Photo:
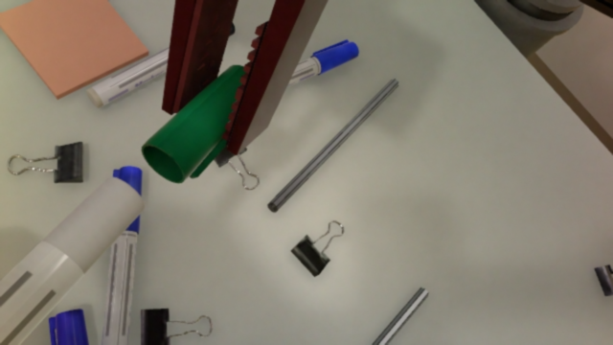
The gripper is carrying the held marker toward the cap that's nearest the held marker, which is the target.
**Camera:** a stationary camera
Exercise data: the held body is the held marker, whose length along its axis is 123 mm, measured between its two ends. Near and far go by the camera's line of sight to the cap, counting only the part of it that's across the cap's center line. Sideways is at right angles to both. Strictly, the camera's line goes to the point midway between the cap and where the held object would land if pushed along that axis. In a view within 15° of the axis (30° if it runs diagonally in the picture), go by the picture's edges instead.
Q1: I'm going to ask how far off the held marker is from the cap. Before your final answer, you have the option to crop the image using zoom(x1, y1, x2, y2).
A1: zoom(0, 105, 240, 345)
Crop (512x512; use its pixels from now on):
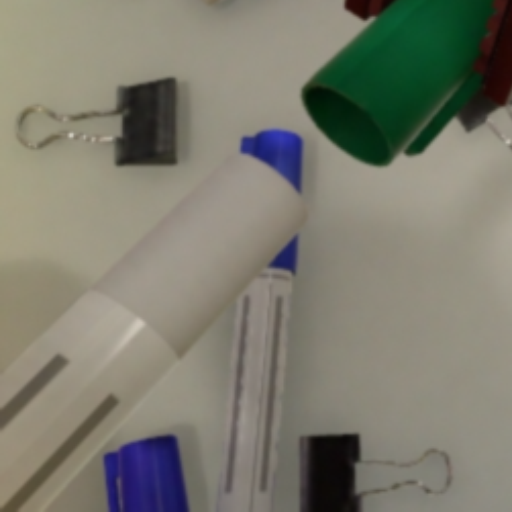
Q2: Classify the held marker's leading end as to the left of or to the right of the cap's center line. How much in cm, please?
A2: left, 0.16 cm
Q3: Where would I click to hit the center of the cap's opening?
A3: (347, 125)
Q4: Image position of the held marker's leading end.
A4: (270, 186)
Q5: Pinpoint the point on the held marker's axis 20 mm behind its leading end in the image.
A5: (157, 302)
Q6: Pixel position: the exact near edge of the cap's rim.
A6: (362, 110)
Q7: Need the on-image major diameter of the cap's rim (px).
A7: 106 px
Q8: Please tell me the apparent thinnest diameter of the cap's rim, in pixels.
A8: 42 px
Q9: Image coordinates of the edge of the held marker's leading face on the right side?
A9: (309, 220)
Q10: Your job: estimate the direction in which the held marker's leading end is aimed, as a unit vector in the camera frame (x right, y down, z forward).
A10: [0.47, -0.67, 0.57]
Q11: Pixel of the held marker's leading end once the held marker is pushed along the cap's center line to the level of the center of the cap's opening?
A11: (335, 120)
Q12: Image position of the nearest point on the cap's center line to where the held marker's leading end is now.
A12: (282, 192)
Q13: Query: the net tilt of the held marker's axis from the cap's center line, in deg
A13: 1°
